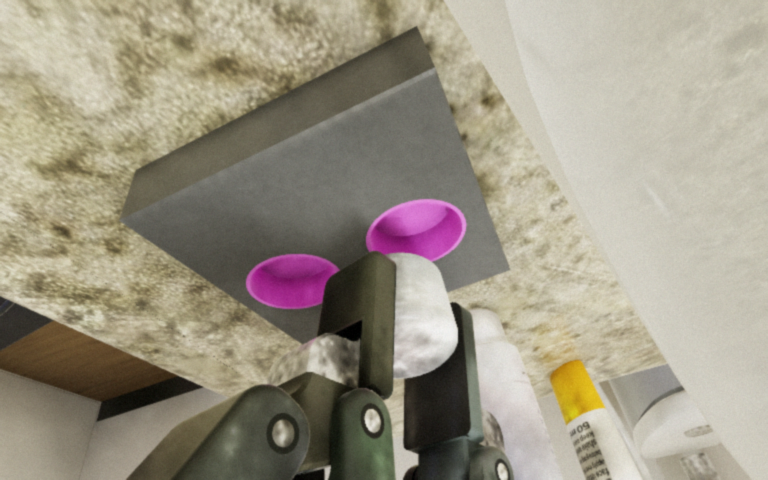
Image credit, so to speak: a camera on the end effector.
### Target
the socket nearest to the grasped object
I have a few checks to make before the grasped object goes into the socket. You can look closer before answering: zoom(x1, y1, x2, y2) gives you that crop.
zoom(170, 110, 460, 400)
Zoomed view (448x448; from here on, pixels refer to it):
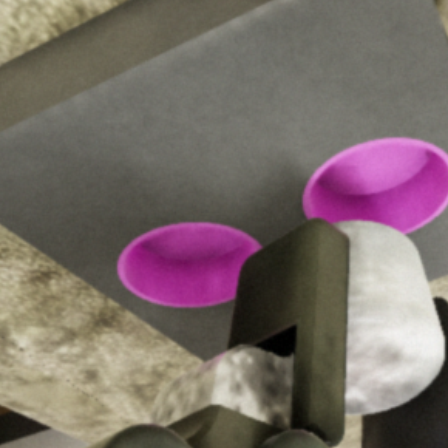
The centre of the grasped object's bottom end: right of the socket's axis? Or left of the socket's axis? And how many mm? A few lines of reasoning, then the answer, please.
Leading end at (347, 276), socket at (380, 194)
Gap along the axis ≈ 20.0 mm
Pushed straight in, it lands at (332, 198)
Its miss has a component of 48.1 px left
Scale that way ≈ 4.72 px/mm
Offset = 48.1 / 4.72 = 10.2 mm
Answer: 10.2 mm left
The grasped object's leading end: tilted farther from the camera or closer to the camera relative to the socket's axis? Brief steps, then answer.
Leading end at (347, 276)
20 mm back along its center line: (362, 361)
If it were straight, that would be at (366, 372)
The difference has a component of 9.6 px closer to the camera
At about 2.58 px/mm, that's 9.6 / 2.58 = 3.7 mm
Its back end leans asin(3.7 / 20) = 11° that way, so its leading end points farther from the camera
Answer: Farther
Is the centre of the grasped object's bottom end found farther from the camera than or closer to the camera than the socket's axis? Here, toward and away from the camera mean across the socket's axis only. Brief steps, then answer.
Leading end at (347, 276), socket at (380, 194)
Gap along the axis ≈ 20.0 mm
Pushed straight in, it lands at (332, 198)
Its miss has a component of 7.3 px closer to the camera
Scale that way ≈ 2.99 px/mm
Offset = 7.3 / 2.99 = 2.4 mm
Answer: Closer
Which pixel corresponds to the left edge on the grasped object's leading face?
(275, 292)
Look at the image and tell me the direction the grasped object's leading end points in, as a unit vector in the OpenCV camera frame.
[-0.11, -0.63, 0.77]
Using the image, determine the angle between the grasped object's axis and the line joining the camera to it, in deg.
46
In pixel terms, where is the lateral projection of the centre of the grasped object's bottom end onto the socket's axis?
(400, 271)
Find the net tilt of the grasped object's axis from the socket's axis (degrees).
11
